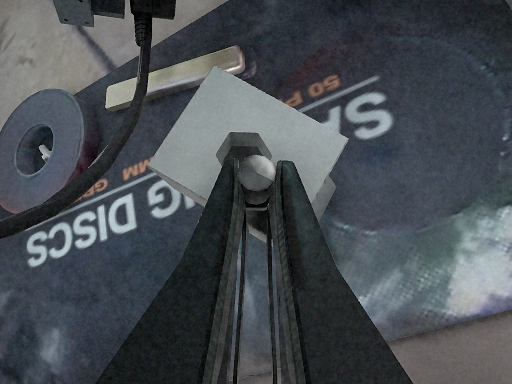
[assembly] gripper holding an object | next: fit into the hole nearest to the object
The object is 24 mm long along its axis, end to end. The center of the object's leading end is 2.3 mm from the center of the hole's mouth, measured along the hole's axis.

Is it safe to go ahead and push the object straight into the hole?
Not yet. Move the object 3.4 mm to the left and 12.2 mm toward the top of the picture. Then guide it straight in.
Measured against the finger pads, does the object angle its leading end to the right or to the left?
Left
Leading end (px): (255,193)
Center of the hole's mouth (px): (244,155)
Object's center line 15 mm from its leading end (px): (256,181)
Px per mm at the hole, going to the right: 3.2
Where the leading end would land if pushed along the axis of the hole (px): (255,194)
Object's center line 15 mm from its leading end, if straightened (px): (256,183)
